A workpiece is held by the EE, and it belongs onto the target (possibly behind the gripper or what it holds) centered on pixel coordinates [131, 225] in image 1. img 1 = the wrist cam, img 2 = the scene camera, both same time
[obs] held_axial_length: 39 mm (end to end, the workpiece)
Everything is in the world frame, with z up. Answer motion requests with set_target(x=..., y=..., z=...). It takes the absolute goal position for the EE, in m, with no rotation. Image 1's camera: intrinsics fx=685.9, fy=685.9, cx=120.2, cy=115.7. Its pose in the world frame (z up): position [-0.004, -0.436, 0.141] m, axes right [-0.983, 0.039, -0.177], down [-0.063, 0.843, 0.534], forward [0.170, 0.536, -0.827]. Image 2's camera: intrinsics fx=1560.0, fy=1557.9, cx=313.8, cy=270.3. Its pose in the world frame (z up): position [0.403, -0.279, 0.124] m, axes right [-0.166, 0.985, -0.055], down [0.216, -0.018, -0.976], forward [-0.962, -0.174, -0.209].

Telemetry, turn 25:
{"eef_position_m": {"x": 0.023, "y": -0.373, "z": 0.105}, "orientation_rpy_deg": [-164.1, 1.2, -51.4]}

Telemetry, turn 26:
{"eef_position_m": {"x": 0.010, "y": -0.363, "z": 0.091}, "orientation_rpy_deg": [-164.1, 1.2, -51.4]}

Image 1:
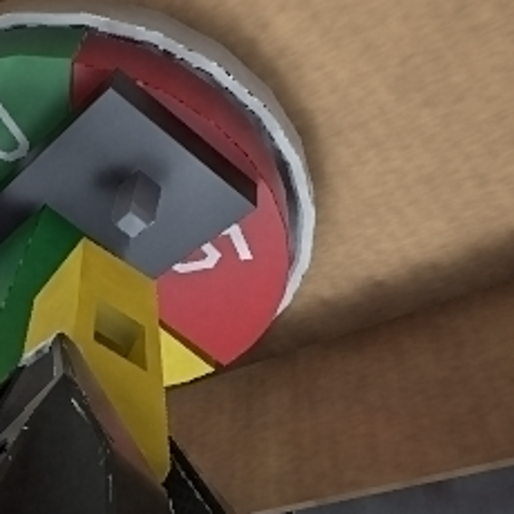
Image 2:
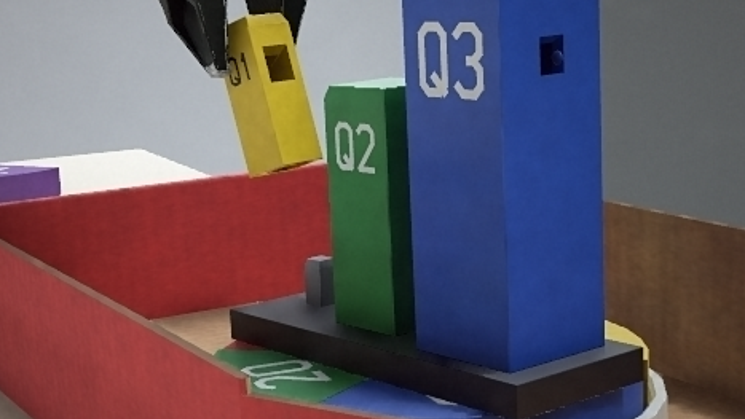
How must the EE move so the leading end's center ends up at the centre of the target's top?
set_target(x=0.008, y=-0.356, z=0.067)

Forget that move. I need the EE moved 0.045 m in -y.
set_target(x=0.010, y=-0.408, z=0.091)
